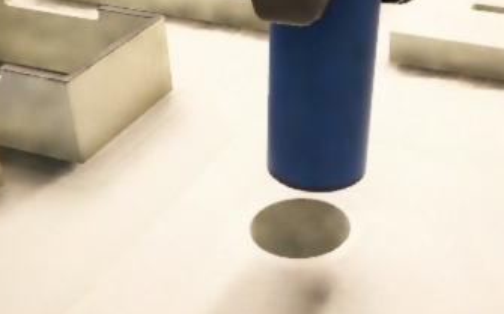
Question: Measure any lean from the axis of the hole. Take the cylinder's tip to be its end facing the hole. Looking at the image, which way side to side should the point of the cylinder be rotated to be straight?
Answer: Right
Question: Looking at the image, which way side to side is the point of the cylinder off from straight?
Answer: Left
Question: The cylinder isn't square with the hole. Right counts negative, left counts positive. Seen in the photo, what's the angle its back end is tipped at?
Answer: -4°
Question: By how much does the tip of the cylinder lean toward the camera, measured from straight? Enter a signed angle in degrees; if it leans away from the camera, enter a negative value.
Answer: 3°
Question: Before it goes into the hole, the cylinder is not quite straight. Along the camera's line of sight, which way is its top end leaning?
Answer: Away from the camera
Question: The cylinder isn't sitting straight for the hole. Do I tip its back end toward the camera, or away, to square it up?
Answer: Toward
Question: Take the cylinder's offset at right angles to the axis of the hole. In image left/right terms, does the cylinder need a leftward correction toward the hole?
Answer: Yes
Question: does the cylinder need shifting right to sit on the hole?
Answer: no
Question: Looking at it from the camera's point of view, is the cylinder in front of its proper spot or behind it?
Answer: front
